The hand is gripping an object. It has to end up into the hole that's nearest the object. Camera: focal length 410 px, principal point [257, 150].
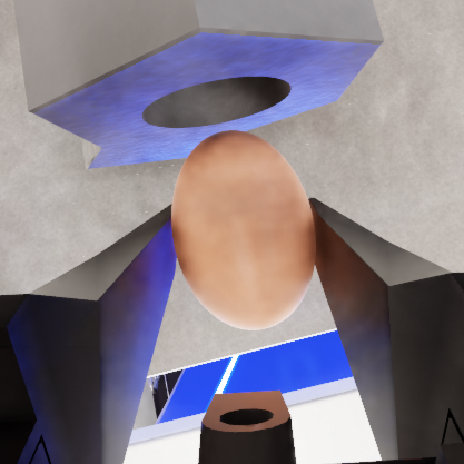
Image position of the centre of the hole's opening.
[218, 105]

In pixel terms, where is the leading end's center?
[222, 131]

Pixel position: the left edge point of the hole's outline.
[144, 120]

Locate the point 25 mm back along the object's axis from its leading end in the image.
[239, 210]

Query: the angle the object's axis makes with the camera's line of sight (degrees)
88

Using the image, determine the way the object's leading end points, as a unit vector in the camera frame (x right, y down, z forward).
[-0.21, -0.98, -0.03]

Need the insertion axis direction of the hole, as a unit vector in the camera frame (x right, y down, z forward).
[-0.21, -0.96, 0.16]

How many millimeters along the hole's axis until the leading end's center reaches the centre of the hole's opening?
10 mm

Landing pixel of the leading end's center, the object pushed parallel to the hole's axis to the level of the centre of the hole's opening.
[215, 99]

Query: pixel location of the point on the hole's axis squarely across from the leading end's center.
[224, 135]

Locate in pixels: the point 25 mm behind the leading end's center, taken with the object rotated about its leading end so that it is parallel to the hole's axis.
[239, 211]

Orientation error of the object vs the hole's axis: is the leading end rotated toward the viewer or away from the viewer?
Toward

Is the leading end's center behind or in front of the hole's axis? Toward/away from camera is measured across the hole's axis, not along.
In front

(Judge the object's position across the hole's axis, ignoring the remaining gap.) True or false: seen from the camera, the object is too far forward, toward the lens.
True
